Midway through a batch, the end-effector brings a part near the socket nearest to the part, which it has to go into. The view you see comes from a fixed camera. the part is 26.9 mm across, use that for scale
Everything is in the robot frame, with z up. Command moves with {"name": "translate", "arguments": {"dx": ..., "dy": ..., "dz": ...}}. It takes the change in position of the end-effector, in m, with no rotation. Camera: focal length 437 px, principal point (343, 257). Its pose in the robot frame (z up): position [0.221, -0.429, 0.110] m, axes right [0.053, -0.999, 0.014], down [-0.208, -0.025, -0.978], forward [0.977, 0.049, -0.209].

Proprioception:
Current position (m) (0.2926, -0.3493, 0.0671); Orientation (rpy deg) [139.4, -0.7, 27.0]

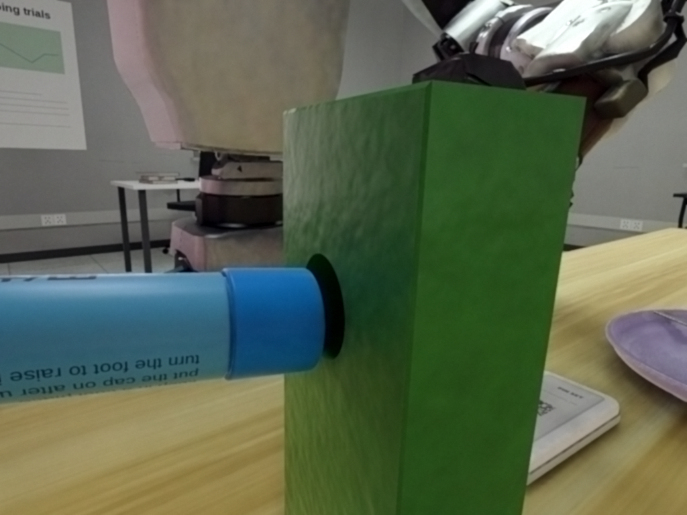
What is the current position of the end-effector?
(0.2926, -0.3493, 0.0671)
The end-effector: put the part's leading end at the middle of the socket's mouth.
{"name": "translate", "arguments": {"dx": 0.0021, "dy": -0.0039, "dz": 0.0027}}
